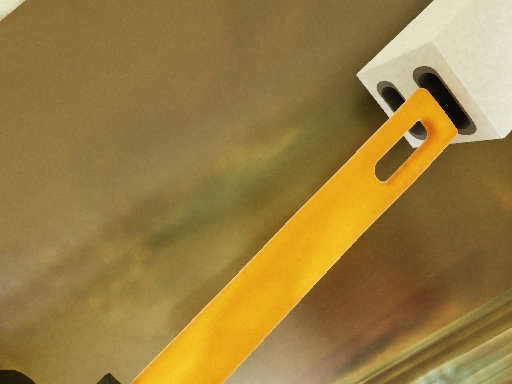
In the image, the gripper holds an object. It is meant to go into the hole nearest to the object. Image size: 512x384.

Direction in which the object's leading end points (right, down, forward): [0.70, -0.69, 0.19]
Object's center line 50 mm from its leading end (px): x=341, y=214
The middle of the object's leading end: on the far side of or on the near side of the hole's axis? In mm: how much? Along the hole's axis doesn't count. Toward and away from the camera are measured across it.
Near side, 3.3 mm
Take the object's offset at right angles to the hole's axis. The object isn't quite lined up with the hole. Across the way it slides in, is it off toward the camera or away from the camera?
toward
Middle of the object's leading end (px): x=439, y=109
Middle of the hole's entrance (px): x=443, y=101
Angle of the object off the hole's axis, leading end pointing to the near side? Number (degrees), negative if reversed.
-1
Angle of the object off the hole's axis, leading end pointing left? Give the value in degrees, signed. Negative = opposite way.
+1
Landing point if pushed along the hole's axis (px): x=449, y=99
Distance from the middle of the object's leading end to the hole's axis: 3.4 mm
